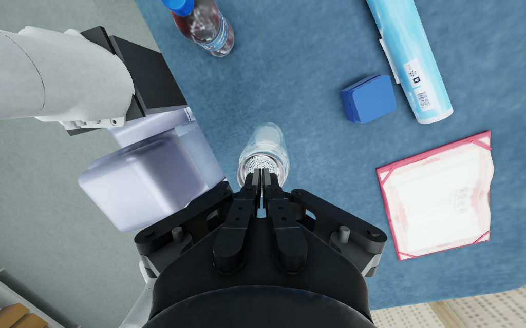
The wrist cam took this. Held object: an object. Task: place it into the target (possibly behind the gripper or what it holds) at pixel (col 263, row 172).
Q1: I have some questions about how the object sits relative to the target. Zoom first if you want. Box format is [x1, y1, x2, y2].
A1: [230, 130, 330, 230]
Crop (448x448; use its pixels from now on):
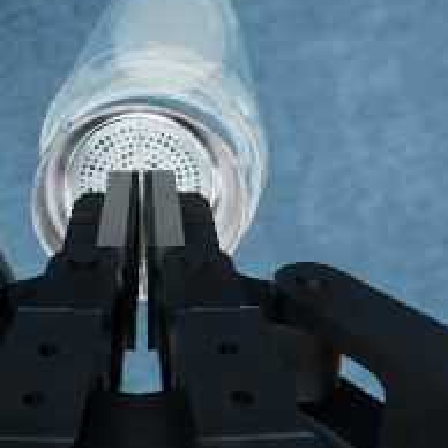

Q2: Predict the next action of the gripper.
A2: Swing the object's back end 3° left and 2° away from the camera, pivoting on its leading end. Shift the object 2.7 mm right and 5.5 mm away from the camera. Then guide it straight in.

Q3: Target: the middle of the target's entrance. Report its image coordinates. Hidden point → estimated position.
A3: x=149, y=188

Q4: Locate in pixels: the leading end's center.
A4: x=139, y=183

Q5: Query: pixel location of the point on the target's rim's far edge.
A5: x=135, y=270

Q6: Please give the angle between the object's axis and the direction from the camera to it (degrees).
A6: 23°

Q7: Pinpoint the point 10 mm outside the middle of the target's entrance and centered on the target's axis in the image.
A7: x=146, y=204

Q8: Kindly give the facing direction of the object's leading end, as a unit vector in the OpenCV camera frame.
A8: [0.00, -0.35, 0.94]

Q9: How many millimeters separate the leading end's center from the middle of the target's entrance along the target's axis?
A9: 9.8 mm

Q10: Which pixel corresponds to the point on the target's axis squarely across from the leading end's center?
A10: x=147, y=204

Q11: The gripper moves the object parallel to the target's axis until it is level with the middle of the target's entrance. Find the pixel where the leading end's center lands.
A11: x=142, y=167

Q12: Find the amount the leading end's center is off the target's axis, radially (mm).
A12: 6.2 mm
